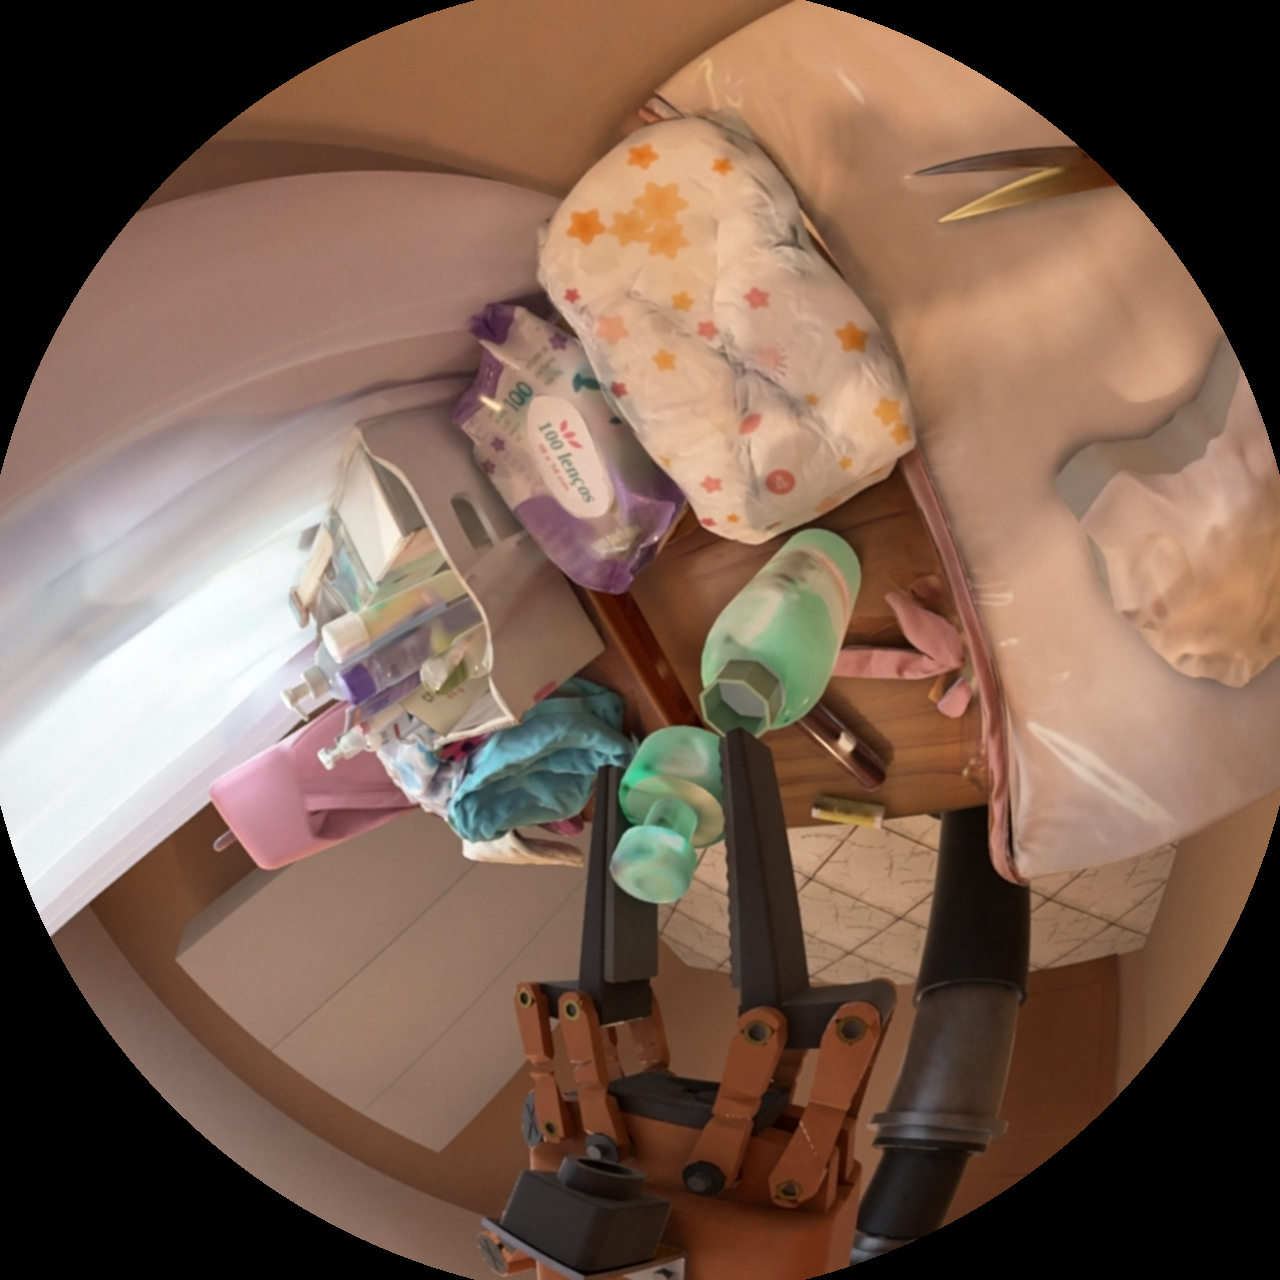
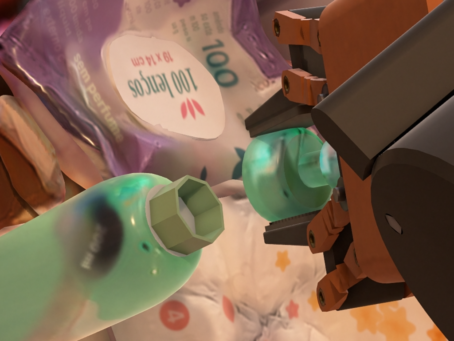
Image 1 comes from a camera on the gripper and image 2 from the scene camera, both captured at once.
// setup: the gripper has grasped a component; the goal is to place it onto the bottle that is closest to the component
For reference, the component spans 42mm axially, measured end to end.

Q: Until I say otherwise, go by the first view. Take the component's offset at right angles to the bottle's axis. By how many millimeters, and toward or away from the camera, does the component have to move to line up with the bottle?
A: 2.1 mm away from the camera.
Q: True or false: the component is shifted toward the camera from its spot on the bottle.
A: True
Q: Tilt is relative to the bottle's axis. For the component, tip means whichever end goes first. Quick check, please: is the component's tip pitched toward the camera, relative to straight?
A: No
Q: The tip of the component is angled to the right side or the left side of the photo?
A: It is angled to the left side.
